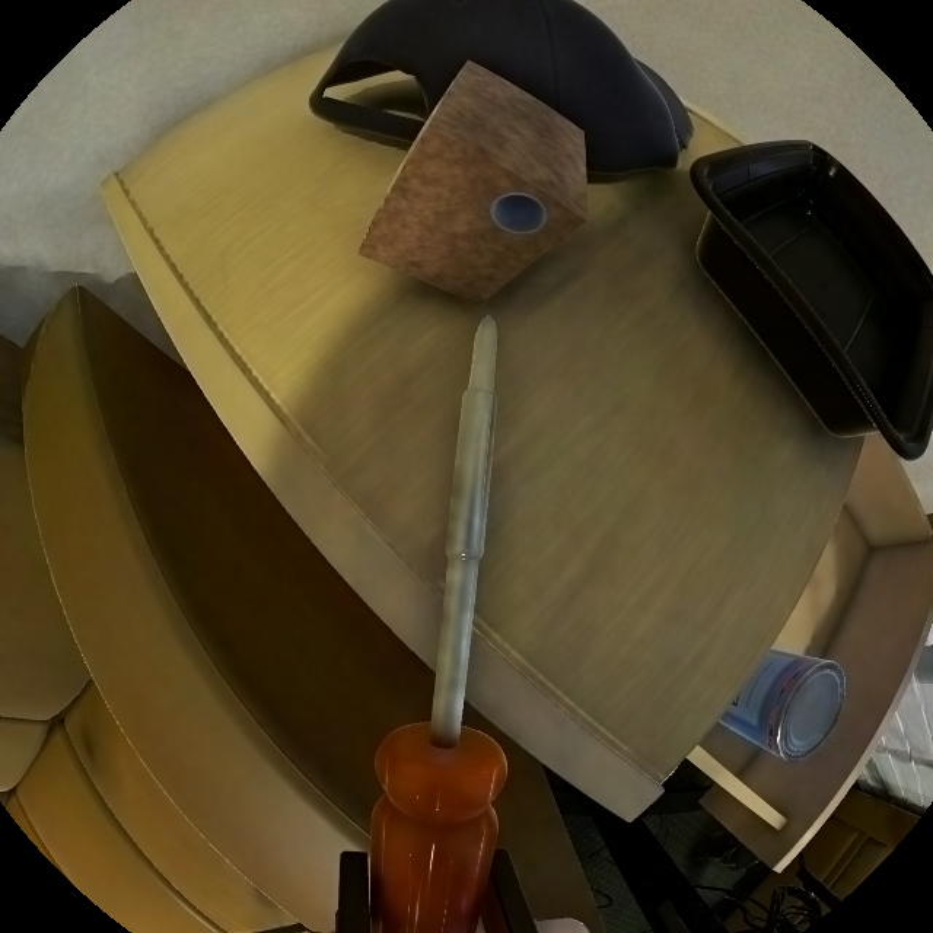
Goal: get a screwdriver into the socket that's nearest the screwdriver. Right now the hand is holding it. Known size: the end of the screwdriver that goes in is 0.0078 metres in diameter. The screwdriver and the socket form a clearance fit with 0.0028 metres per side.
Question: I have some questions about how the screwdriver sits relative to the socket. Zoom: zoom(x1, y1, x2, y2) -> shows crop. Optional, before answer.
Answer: zoom(340, 140, 690, 490)
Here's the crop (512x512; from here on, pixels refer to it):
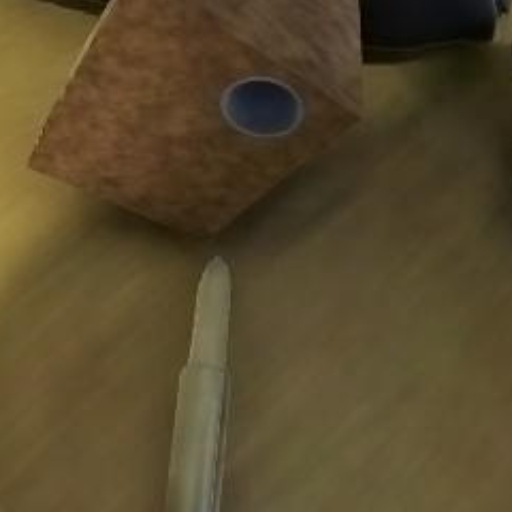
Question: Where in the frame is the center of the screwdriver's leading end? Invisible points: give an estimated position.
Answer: [217, 257]
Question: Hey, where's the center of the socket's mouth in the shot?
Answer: [262, 108]
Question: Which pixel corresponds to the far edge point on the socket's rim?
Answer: [257, 133]
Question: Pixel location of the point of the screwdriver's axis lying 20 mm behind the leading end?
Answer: [207, 363]
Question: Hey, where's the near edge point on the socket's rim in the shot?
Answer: [267, 81]
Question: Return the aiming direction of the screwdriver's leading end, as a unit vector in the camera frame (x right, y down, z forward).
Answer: [0.10, -0.97, 0.22]
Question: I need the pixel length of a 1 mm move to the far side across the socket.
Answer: 4.0
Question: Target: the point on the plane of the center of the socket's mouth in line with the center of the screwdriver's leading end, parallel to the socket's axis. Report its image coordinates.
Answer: [238, 141]
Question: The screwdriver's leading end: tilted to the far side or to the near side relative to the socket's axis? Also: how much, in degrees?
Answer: 0°
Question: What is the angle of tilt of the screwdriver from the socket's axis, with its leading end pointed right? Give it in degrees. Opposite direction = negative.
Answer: -4
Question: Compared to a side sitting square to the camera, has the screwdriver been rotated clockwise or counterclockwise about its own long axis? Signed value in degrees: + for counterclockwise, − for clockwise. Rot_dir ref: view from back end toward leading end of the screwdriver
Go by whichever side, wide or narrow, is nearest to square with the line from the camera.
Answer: -14
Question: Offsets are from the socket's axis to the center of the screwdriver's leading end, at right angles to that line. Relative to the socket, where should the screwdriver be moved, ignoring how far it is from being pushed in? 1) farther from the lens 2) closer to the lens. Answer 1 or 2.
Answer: 2
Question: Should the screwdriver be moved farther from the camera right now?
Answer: No
